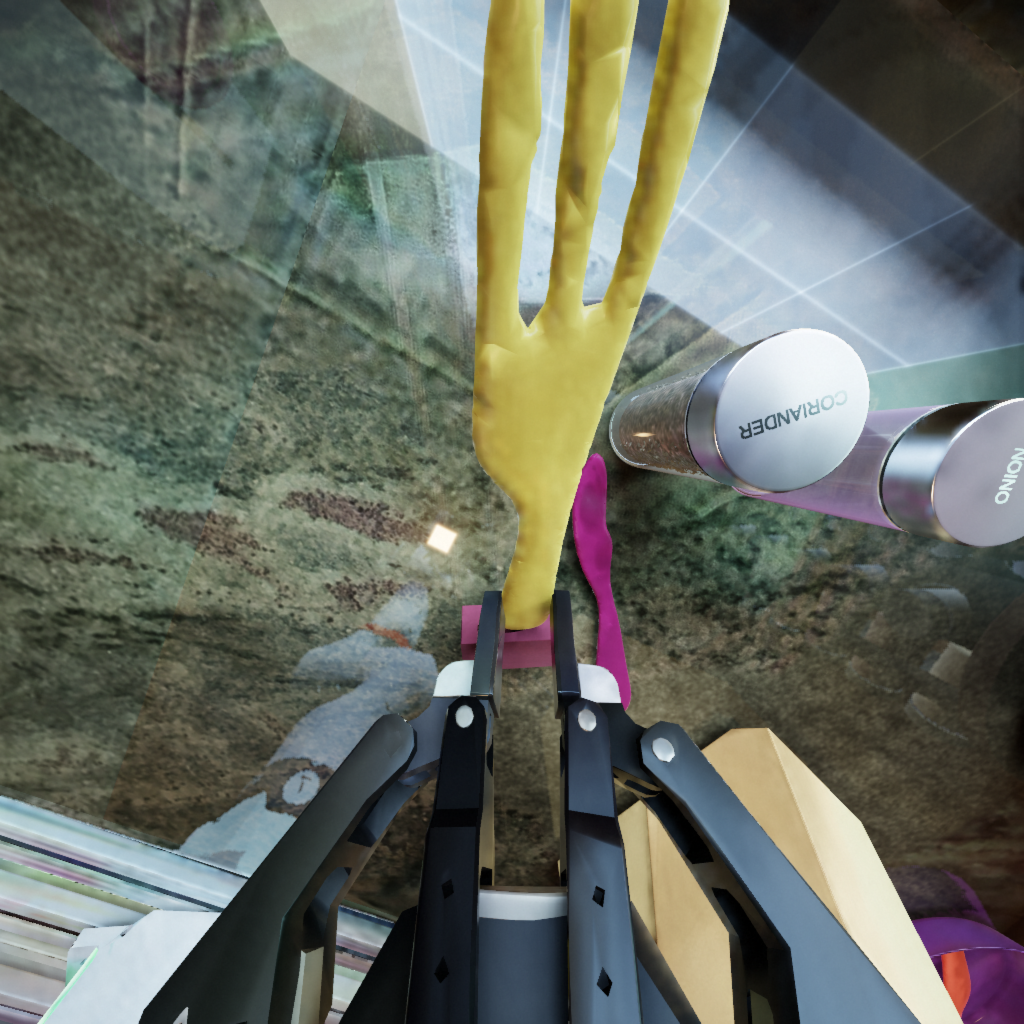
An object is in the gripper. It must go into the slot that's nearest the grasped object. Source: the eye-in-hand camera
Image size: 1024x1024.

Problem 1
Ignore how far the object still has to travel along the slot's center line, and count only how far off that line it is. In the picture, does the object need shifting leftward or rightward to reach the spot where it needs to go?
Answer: It needs shifting leftward.

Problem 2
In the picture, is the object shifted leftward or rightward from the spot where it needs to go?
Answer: It's shifted rightward.

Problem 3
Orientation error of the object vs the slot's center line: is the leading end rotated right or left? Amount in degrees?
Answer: 1.4 degrees right

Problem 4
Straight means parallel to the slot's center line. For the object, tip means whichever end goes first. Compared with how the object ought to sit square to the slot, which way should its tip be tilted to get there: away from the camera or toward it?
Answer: Toward it
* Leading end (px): (520, 627)
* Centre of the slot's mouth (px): (502, 626)
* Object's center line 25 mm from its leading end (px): (523, 608)
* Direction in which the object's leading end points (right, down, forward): [-0.01, 0.60, 0.80]
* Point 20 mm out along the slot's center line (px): (503, 606)
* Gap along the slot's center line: 1.7 mm
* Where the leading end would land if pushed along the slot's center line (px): (520, 628)
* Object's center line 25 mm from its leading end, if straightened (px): (525, 600)
